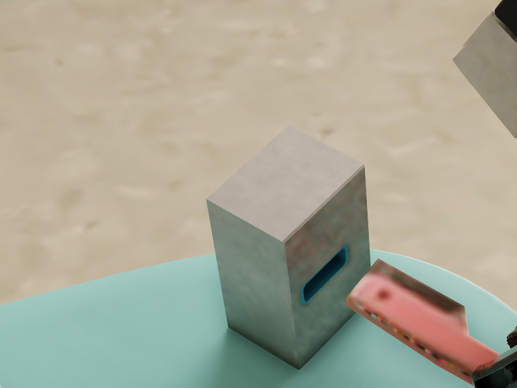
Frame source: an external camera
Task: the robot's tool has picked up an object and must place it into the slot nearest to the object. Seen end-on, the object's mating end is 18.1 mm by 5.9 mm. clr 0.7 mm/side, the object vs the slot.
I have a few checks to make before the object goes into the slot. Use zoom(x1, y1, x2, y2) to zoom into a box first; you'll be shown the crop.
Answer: zoom(220, 118, 490, 388)
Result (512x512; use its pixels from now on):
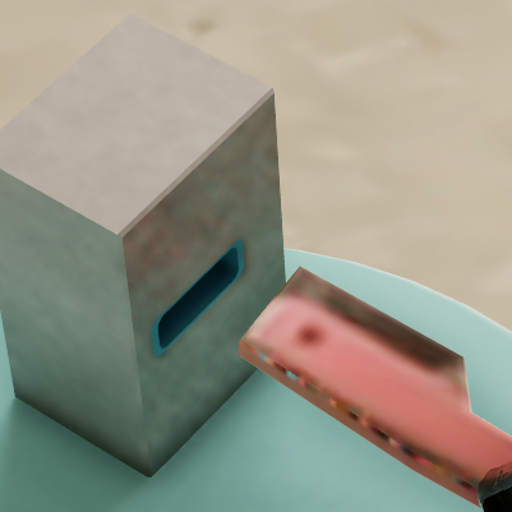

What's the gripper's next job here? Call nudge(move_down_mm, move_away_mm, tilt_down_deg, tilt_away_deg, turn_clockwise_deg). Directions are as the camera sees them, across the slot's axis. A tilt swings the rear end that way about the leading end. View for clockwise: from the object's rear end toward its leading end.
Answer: nudge(3.7, -8.7, -1, -4, 1)

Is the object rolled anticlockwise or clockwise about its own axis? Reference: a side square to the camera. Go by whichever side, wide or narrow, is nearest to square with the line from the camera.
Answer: Clockwise
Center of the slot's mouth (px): [198, 297]
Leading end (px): [266, 308]
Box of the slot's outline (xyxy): [157, 243, 239, 352]
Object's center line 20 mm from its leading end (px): [373, 370]
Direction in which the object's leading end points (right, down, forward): [-0.78, -0.44, 0.44]

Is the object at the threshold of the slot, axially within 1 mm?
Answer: No
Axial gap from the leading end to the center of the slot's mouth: 0.0068 m
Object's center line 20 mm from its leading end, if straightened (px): [371, 367]
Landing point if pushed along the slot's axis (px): [232, 289]
